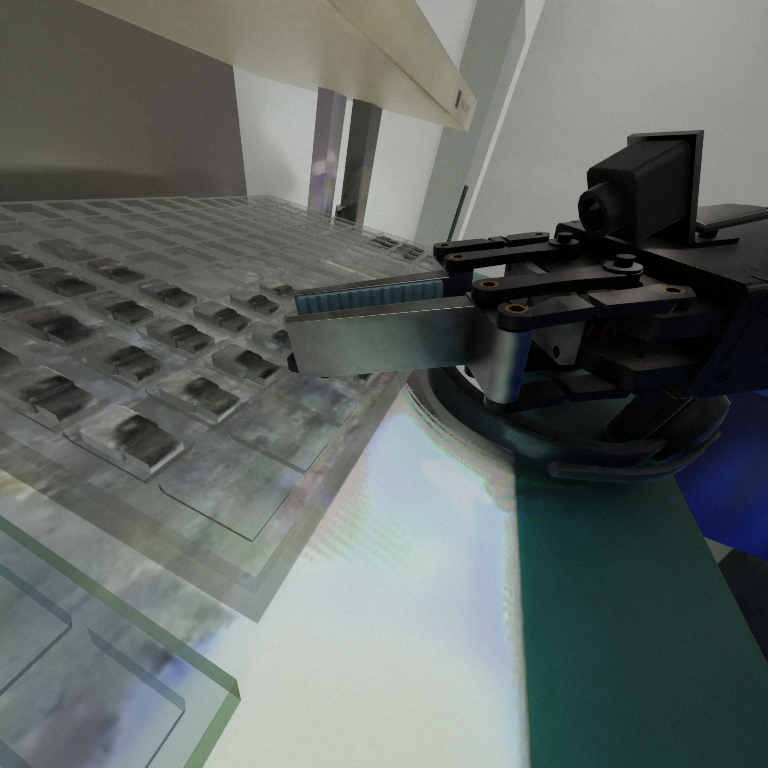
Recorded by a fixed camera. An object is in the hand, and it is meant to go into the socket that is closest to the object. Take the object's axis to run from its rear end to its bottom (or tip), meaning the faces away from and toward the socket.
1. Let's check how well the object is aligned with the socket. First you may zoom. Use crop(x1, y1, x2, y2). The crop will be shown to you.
crop(250, 310, 440, 500)
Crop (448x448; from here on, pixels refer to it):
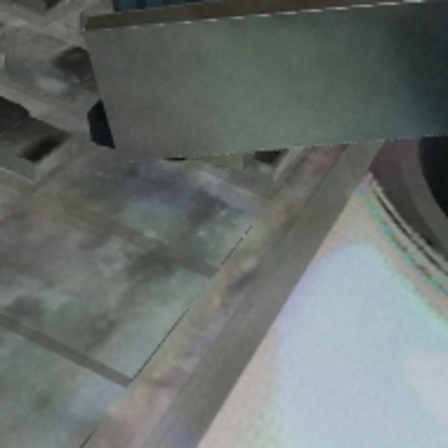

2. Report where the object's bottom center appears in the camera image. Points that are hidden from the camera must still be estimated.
[179, 141]

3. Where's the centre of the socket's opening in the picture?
[162, 200]

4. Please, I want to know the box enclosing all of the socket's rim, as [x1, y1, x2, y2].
[51, 142, 264, 268]

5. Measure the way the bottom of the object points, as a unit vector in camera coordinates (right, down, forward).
[-0.05, 0.80, 0.60]

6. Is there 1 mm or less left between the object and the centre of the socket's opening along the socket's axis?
No

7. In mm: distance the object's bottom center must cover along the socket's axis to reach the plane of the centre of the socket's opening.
13.9 mm

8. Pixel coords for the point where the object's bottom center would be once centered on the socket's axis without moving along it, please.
[169, 141]

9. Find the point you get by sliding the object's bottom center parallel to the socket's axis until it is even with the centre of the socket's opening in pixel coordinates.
[171, 200]

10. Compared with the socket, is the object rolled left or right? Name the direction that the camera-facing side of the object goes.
Right

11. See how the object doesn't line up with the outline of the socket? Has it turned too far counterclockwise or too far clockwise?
counterclockwise

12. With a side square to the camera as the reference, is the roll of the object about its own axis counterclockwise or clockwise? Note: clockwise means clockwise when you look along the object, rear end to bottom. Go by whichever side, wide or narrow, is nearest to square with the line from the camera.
Clockwise

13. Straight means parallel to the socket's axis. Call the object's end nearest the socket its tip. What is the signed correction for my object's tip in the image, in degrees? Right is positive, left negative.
-10.1°

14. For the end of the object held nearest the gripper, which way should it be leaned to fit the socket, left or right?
right
